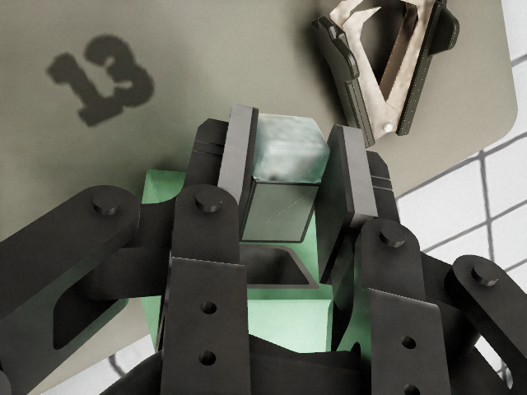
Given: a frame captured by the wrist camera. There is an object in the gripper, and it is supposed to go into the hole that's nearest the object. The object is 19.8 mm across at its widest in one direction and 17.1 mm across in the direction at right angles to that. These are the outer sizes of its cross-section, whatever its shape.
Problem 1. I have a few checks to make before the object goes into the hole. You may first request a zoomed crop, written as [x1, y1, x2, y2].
[100, 40, 380, 320]
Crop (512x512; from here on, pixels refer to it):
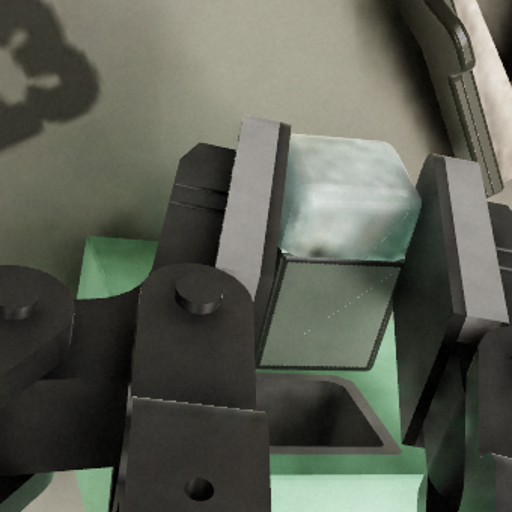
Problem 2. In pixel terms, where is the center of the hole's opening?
(297, 411)
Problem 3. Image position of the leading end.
(299, 336)
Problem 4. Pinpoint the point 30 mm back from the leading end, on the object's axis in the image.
(346, 175)
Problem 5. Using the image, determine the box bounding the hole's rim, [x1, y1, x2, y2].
[213, 377, 385, 447]
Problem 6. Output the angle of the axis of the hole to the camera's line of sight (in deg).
61.1°
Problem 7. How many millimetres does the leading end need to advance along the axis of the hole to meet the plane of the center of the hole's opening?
9.5 mm
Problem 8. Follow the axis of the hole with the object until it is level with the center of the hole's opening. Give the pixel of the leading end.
(286, 389)
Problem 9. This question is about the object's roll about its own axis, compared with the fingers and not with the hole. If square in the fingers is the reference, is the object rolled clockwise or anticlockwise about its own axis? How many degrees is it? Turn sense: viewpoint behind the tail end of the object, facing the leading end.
anticlockwise, 14.7°
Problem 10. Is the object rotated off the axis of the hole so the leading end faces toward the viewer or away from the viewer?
away
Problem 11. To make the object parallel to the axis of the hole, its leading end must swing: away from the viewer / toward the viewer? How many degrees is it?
toward, 13.3°
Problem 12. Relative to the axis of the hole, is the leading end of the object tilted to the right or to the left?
left
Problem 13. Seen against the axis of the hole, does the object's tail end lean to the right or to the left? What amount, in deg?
right, 1.9°
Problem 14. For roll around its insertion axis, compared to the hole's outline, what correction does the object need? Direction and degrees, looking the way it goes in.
Counterclockwise 3.4°
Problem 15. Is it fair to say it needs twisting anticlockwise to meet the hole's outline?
Yes
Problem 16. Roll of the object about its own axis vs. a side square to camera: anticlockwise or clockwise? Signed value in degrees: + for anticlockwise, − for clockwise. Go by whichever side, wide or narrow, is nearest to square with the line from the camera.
23.1
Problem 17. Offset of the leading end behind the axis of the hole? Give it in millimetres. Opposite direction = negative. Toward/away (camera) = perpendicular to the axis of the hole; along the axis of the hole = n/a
6.1
